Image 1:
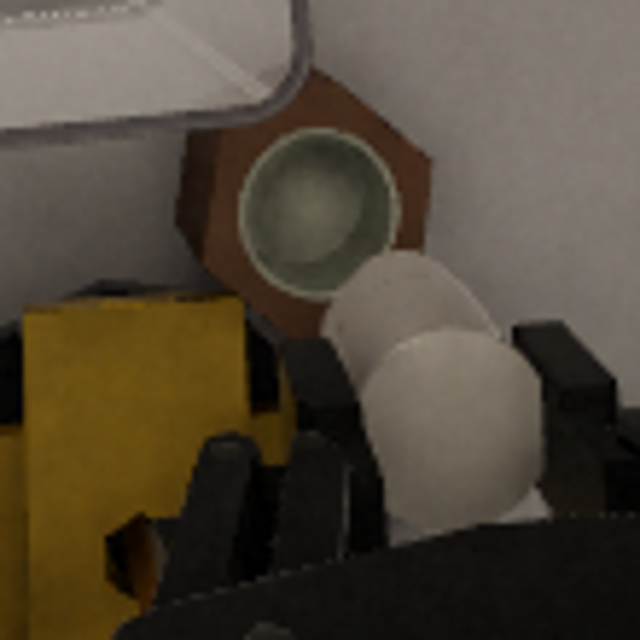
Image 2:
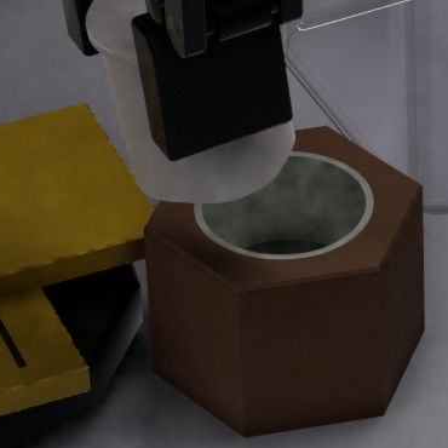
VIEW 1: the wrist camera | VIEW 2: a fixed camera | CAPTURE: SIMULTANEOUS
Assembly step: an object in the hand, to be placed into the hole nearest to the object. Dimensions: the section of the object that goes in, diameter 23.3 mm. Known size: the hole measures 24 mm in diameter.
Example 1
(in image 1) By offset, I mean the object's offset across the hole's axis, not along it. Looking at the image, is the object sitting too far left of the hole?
No
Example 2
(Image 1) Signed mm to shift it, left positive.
7.5 mm
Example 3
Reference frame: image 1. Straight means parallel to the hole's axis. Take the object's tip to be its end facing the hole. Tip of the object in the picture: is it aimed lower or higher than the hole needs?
higher
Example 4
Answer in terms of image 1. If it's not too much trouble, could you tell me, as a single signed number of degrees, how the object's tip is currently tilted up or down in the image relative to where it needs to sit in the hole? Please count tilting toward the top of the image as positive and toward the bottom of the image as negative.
+8°
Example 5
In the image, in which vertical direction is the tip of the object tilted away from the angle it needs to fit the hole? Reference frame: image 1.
Up
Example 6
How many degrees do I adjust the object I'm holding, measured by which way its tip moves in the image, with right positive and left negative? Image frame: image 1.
-4°
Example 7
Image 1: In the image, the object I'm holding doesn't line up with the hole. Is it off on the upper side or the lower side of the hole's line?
lower
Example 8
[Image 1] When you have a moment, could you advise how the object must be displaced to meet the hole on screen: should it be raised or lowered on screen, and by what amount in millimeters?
Raised, 12.6 mm
